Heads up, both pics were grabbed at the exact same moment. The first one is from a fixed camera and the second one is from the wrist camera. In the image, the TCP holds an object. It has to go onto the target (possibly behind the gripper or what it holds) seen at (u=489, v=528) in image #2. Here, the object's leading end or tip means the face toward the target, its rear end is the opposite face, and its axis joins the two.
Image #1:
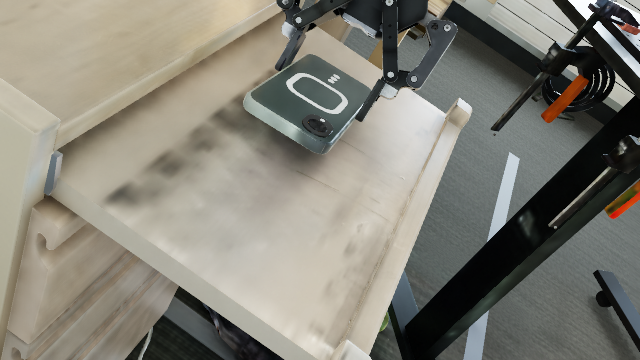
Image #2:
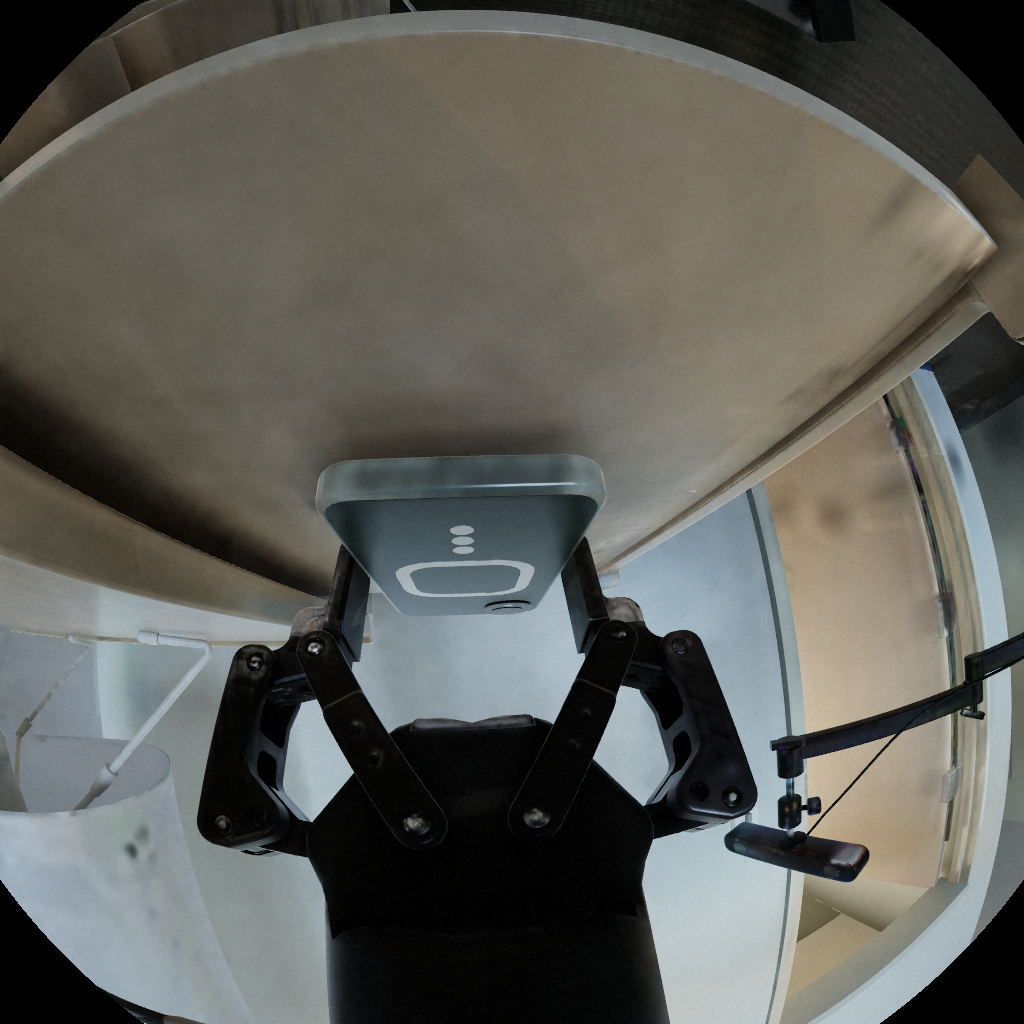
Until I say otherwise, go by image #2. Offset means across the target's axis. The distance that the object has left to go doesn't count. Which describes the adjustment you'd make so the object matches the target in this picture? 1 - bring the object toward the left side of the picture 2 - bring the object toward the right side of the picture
2

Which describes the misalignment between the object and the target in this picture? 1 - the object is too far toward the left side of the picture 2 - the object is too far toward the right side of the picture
1

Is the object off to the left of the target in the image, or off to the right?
It's off to the left.

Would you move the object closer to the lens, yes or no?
No

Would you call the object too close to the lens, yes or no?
Yes

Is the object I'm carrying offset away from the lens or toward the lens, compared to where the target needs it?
It's offset toward the lens.

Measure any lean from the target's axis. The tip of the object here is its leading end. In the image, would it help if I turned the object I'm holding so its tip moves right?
No

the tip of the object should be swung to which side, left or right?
left

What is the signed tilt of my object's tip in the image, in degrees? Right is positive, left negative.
3°

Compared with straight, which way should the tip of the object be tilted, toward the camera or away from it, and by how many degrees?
Toward the camera, 7°

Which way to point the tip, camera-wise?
Toward the camera.

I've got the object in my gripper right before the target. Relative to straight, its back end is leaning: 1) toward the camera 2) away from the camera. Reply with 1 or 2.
1
